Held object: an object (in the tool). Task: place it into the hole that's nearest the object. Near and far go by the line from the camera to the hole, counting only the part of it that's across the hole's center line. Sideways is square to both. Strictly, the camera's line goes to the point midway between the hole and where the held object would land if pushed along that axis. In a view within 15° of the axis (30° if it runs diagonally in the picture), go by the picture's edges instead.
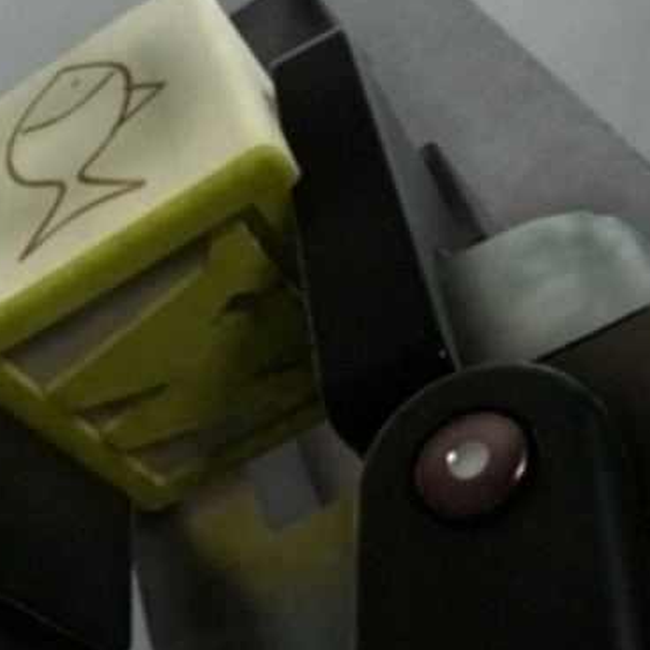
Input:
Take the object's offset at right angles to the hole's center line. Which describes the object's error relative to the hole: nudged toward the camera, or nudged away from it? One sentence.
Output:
It's nudged away from the camera.

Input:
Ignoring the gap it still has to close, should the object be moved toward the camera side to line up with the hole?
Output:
Yes

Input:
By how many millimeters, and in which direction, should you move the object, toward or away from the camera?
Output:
7.0 mm toward the camera

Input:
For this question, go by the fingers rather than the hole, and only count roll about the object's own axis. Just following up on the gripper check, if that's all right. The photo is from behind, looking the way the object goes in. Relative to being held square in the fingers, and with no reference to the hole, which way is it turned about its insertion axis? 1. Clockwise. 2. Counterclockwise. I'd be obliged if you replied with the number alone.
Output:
2

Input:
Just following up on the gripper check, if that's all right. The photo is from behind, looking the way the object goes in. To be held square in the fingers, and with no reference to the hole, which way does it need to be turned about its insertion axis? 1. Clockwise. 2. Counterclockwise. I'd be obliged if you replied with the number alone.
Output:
1

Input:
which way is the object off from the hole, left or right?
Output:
left

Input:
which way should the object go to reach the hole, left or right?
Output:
right
